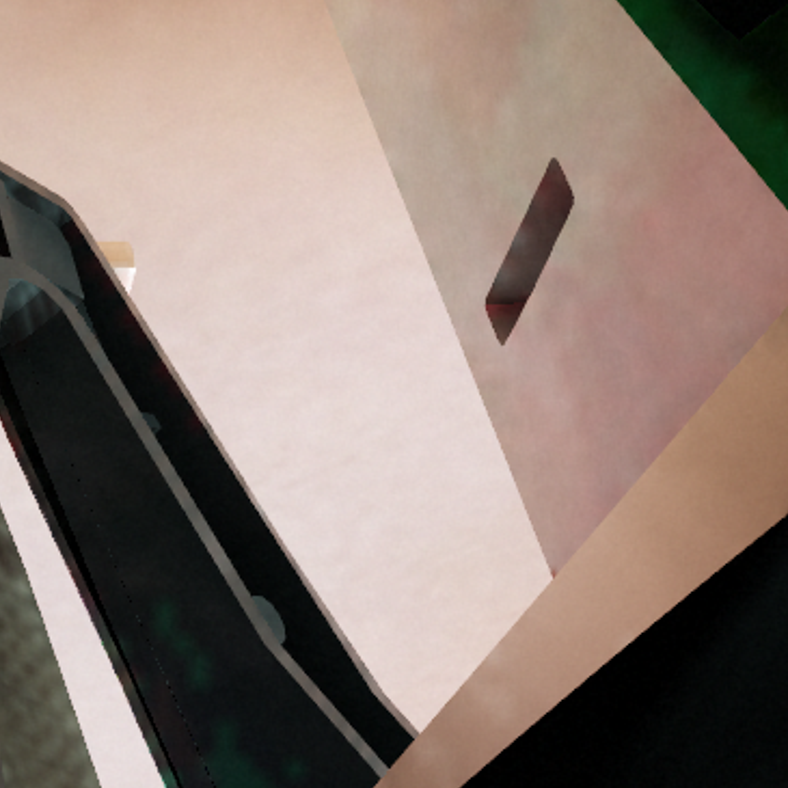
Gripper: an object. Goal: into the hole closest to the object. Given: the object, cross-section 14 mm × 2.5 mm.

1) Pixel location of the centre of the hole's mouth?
[527, 255]
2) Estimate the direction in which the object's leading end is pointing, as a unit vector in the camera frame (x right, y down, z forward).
[0.96, 0.04, 0.27]
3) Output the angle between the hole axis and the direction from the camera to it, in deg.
63
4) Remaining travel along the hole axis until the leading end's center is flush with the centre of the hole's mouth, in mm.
27.5 mm
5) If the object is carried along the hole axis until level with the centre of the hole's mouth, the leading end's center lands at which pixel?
[531, 246]
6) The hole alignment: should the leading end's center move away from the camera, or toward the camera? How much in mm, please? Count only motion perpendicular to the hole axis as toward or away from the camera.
0.7 mm away
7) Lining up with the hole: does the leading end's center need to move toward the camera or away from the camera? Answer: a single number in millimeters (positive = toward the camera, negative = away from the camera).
-0.7
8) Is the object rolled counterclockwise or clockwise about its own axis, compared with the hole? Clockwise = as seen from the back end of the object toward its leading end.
counterclockwise
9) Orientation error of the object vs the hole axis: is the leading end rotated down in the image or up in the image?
down
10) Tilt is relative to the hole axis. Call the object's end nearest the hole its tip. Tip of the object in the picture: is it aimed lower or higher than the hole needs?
lower
